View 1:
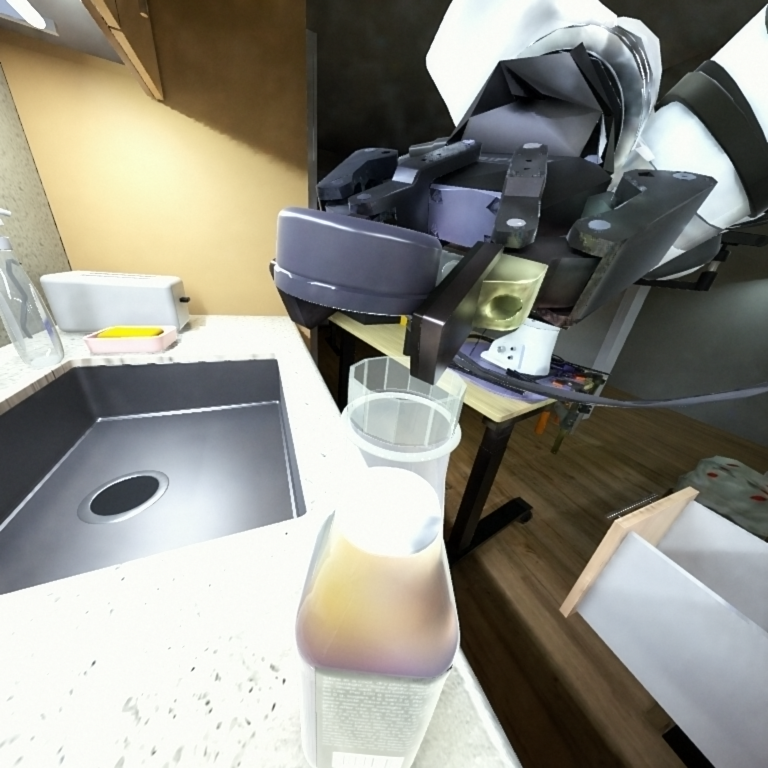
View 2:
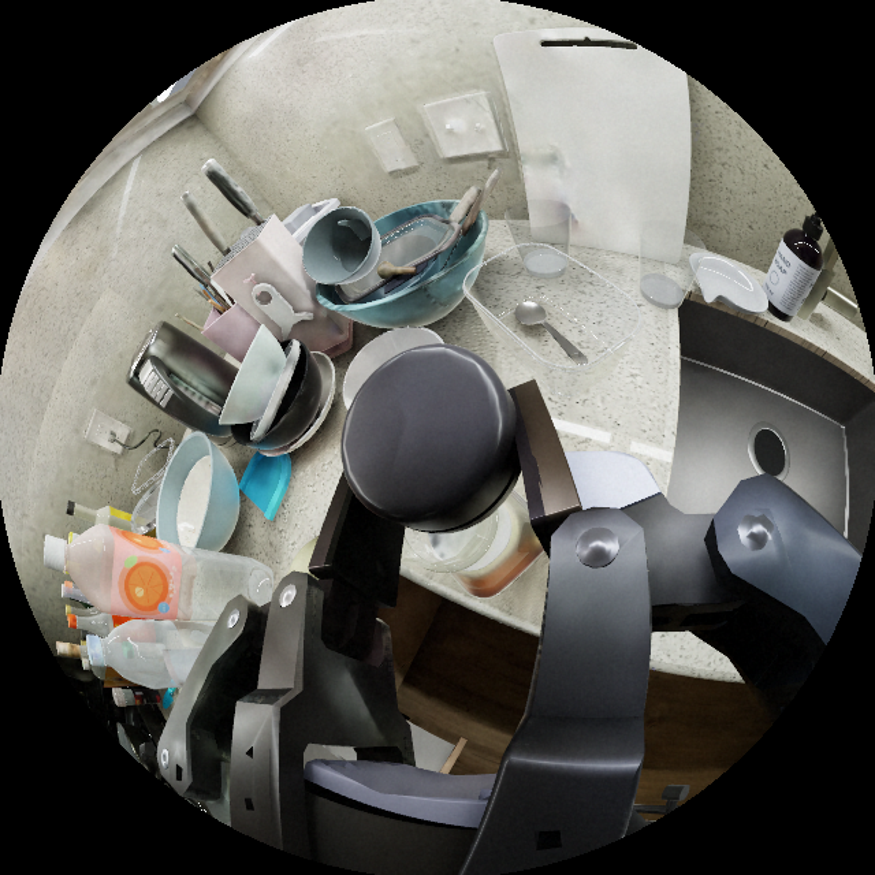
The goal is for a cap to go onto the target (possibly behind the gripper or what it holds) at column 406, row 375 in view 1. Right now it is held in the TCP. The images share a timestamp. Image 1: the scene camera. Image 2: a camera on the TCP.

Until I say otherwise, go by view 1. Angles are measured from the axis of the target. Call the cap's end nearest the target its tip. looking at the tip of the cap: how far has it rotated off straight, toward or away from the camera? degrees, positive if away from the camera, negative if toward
+3.6°

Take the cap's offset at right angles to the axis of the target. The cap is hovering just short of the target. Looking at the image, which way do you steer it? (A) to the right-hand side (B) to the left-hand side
A

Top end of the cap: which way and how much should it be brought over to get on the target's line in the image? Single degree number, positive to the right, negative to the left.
-4.6°

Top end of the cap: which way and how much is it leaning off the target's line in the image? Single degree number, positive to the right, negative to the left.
4.6°
